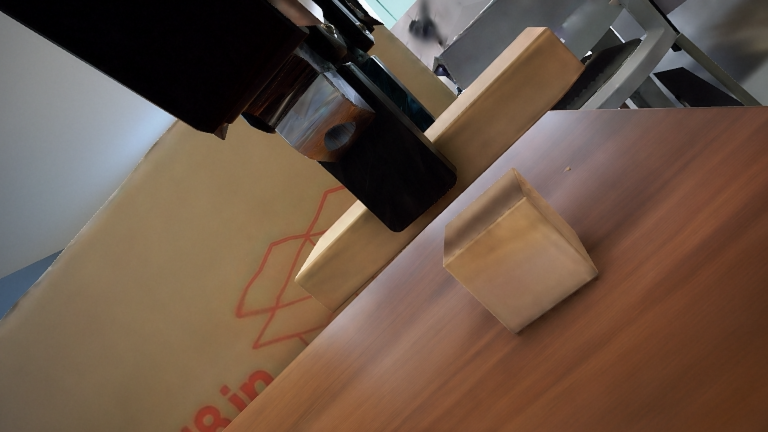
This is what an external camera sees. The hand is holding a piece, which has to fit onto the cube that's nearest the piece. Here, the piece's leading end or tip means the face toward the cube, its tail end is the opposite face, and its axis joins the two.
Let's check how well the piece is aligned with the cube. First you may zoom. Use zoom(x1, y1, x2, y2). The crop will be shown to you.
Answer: zoom(290, 0, 640, 350)
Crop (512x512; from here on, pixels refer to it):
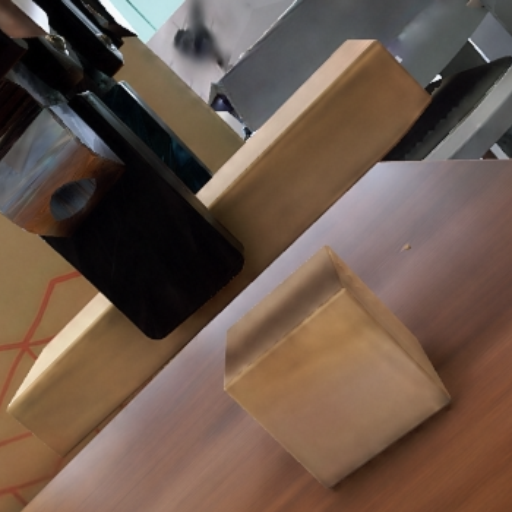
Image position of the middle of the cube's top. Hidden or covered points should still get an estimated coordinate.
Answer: (276, 311)
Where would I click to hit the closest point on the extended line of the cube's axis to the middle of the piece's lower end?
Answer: (236, 271)
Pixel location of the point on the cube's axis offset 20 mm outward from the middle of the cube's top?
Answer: (204, 240)
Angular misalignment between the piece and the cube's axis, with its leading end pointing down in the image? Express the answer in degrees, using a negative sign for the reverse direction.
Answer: -1
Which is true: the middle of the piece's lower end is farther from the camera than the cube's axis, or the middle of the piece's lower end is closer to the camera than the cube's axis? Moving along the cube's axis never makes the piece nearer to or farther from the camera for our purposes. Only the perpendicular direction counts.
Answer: closer
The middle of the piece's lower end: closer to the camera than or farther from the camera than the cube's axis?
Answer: closer
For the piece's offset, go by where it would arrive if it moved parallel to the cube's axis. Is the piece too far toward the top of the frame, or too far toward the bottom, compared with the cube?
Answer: Too far toward the bottom
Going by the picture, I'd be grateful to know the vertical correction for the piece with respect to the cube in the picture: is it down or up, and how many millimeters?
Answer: Up, 2 mm
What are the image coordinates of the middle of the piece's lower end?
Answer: (229, 280)
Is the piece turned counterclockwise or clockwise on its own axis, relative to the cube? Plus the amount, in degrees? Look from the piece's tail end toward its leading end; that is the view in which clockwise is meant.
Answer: 1 degree counterclockwise
